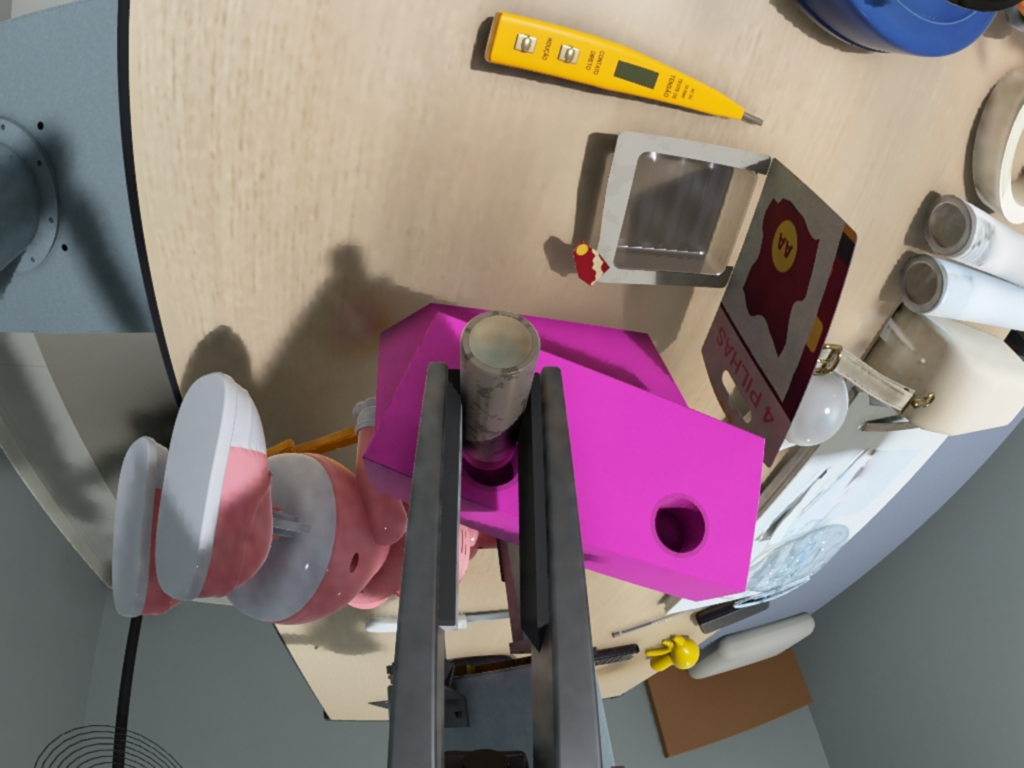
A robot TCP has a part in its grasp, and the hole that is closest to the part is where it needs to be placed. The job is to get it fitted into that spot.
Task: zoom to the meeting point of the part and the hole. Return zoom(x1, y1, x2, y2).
zoom(360, 340, 590, 570)
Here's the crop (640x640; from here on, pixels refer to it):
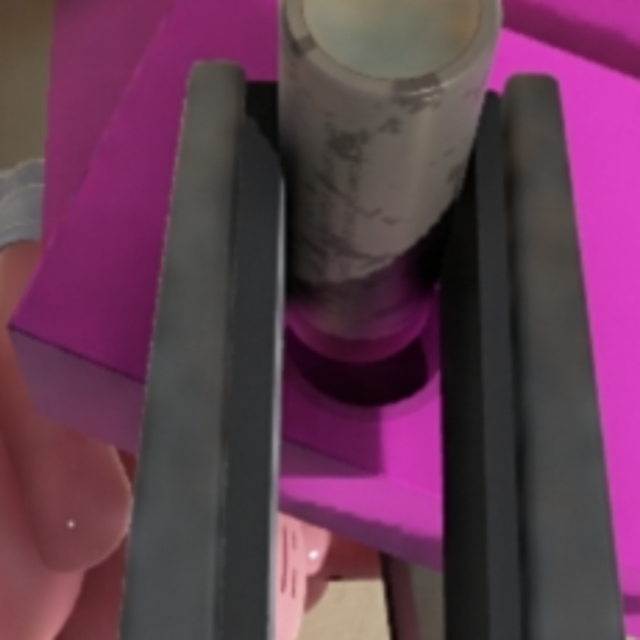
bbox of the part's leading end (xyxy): [283, 233, 426, 366]
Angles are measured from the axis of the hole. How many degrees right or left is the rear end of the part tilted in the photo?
4° left.
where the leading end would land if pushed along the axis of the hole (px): (342,338)
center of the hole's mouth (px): (366,326)
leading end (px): (355,298)
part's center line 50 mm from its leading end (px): (391,3)
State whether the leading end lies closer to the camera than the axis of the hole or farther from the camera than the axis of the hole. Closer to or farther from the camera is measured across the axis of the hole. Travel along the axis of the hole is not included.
closer
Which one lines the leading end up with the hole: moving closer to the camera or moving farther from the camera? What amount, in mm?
farther, 2.1 mm
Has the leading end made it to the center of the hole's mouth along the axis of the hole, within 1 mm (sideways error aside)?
no
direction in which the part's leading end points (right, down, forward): [-0.09, 0.48, 0.87]
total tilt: 4 degrees
